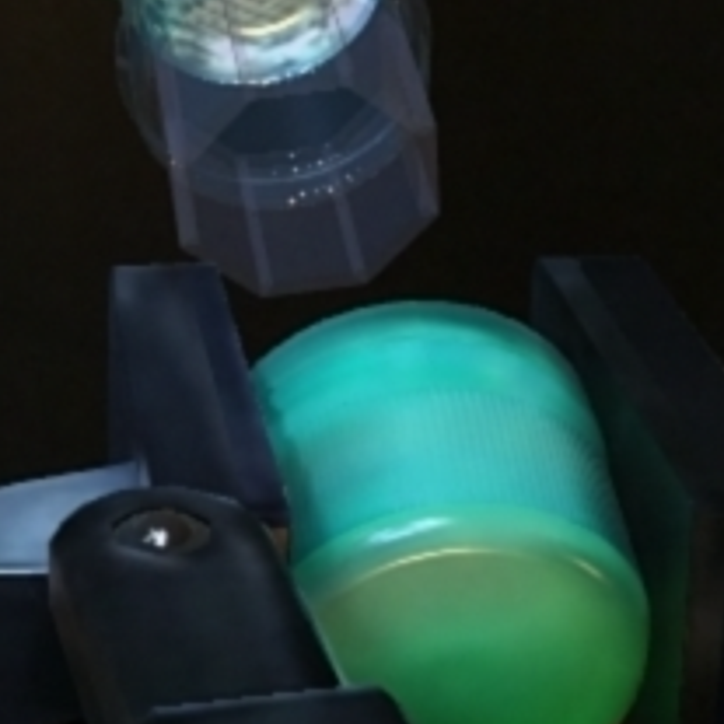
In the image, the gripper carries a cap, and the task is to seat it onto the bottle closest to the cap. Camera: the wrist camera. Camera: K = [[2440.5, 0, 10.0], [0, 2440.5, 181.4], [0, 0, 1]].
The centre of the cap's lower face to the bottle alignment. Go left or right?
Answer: left
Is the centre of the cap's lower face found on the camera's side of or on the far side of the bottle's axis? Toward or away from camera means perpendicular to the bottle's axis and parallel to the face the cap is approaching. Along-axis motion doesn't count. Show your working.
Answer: Leading end at (399, 451), bottle at (306, 187)
Gap along the axis ≈ 24.1 mm
Pushed straight on, it lands at (344, 236)
Its miss has a component of 56.3 px away from the camera
Scale that way ≈ 10.83 px/mm
Offset = 56.3 / 10.83 = 5.2 mm
So: far side
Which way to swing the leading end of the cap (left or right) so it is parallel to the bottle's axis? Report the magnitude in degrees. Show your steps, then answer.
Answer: Leading end at (399, 451)
20 mm back along its center line: (452, 672)
If it were straight, that would be at (456, 673)
The difference has a component of 4.4 px left
At about 16.9 px/mm, that's 4.4 / 16.9 = 0.3 mm
Its back end leans asin(0.3 / 20) = 1° that way, so its leading end points right
So: left, 1 degree
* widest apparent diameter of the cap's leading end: 390 px
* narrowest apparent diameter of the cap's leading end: 288 px
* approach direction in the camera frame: [-0.04, -0.57, 0.82]
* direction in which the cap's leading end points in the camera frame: [-0.03, -0.57, 0.82]
